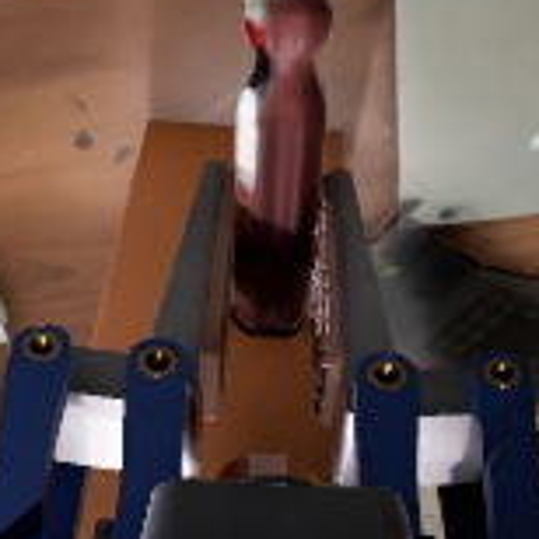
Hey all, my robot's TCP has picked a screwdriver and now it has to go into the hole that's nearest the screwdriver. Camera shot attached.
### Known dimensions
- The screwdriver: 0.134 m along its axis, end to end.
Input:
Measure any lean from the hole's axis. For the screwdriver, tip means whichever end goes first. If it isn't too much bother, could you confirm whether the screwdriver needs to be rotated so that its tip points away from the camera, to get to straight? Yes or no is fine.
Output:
Yes
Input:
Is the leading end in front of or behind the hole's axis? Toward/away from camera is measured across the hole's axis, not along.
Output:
in front
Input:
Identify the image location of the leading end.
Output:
(270,304)
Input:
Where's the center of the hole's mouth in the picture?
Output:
(272,303)
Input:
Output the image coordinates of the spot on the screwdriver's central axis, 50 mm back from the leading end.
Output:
(281,136)
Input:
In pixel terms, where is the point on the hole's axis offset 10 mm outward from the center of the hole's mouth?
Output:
(273,277)
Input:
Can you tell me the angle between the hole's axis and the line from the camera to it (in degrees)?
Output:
39 degrees
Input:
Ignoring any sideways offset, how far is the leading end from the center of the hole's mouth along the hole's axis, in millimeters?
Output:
4.6 mm
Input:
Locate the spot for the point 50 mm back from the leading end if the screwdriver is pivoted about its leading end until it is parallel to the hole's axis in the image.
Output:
(278,148)
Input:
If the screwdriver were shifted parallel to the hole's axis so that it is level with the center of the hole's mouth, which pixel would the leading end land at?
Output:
(270,315)
